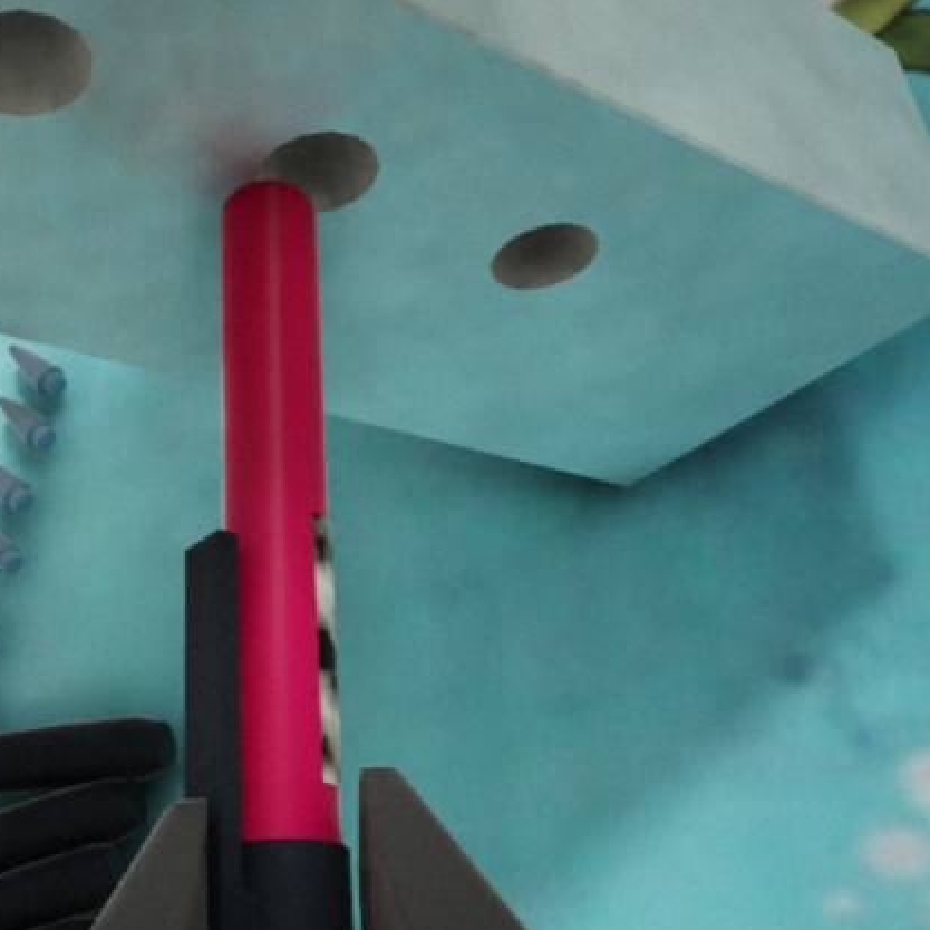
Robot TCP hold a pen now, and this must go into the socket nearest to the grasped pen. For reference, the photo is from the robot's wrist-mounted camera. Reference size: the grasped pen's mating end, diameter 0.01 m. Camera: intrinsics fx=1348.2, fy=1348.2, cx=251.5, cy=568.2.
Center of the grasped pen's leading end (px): (267, 208)
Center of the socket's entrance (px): (318, 174)
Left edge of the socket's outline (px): (256, 186)
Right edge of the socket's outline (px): (379, 162)
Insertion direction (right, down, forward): [-0.12, -0.91, 0.39]
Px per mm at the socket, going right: 9.7
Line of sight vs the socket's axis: 51 degrees
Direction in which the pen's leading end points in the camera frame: [-0.02, -0.92, 0.40]
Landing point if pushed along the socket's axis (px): (265, 190)
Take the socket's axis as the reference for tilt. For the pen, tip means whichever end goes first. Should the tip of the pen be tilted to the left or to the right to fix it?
The tip should be tilted to the left.
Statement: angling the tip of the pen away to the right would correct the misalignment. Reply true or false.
false
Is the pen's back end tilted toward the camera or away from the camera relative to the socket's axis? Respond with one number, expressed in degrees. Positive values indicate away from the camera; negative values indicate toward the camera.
-1
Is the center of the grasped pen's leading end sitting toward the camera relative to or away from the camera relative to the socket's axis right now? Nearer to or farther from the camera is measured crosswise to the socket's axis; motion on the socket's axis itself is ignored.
Away
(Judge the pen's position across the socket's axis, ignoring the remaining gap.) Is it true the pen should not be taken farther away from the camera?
Yes
